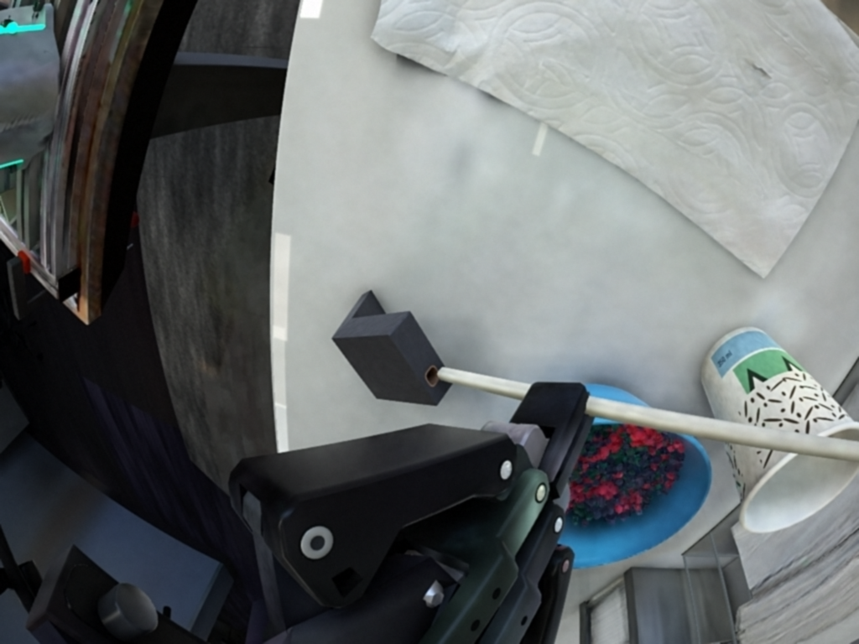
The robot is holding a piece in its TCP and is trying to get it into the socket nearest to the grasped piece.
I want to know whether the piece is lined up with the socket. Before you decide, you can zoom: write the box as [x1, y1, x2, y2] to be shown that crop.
[390, 330, 490, 430]
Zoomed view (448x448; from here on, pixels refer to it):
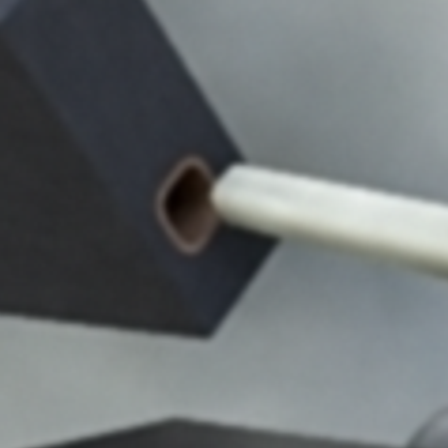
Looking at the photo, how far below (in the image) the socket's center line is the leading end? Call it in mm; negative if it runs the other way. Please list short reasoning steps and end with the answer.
Leading end at (232, 193), socket at (191, 205)
Gap along the axis ≈ 3.1 mm
Pushed straight in, it lands at (211, 193)
Its miss has a component of 12.6 px toward the top of the picture
Scale that way ≈ 9.22 px/mm
Offset = 12.6 / 9.22 = 1.4 mm
Answer: -1.4
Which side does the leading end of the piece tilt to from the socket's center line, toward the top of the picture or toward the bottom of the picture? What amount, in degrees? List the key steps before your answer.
Leading end at (232, 193)
20 mm back along its center line: (353, 222)
If it were straight, that would be at (378, 198)
The difference has a component of 24.5 px toward the bottom of the picture
At about 10.02 px/mm, that's 24.5 / 10.02 = 2.4 mm
Its tail end leans asin(2.4 / 20) = 7° that way, so its leading end points toward the top of the picture
Answer: 7 degrees up
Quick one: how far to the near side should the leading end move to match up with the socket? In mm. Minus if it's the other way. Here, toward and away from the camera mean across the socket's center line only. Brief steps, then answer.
Leading end at (232, 193), socket at (191, 205)
Gap along the axis ≈ 3.1 mm
Pushed straight in, it lands at (211, 193)
Its miss has a component of 19.5 px to the far side
Scale that way ≈ 6.43 px/mm
Offset = 19.5 / 6.43 = 3.0 mm
Answer: 3.0
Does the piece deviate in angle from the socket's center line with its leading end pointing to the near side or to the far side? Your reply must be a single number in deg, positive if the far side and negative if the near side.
9
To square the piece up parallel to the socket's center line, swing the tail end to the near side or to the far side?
Far side
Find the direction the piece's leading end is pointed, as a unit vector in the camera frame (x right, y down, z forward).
[-0.57, -0.04, 0.82]
